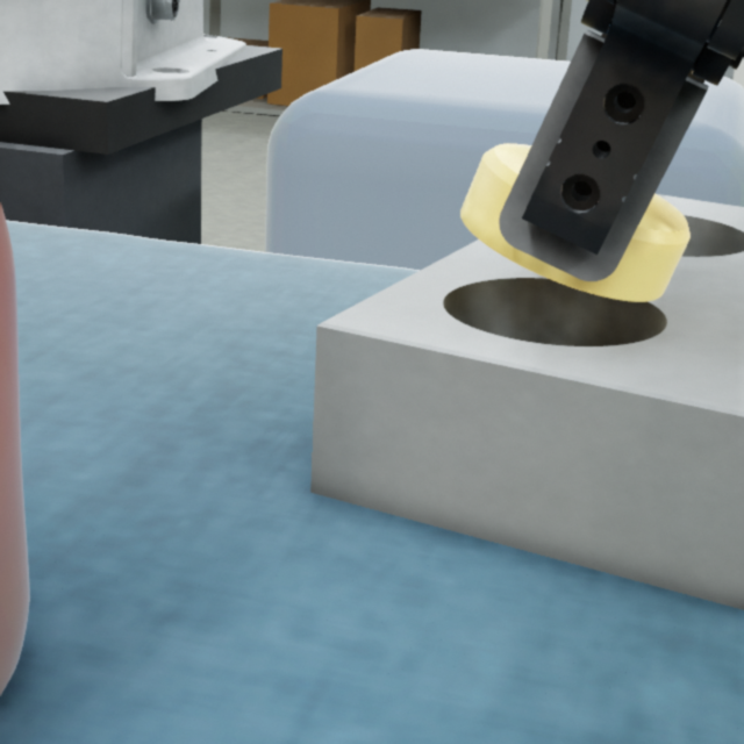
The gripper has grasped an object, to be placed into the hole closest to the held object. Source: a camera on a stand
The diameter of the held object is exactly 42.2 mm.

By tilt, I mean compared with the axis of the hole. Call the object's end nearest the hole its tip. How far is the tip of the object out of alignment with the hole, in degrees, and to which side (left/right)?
15 degrees, left
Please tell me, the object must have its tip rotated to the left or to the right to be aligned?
To the right.
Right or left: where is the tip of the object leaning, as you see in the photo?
left
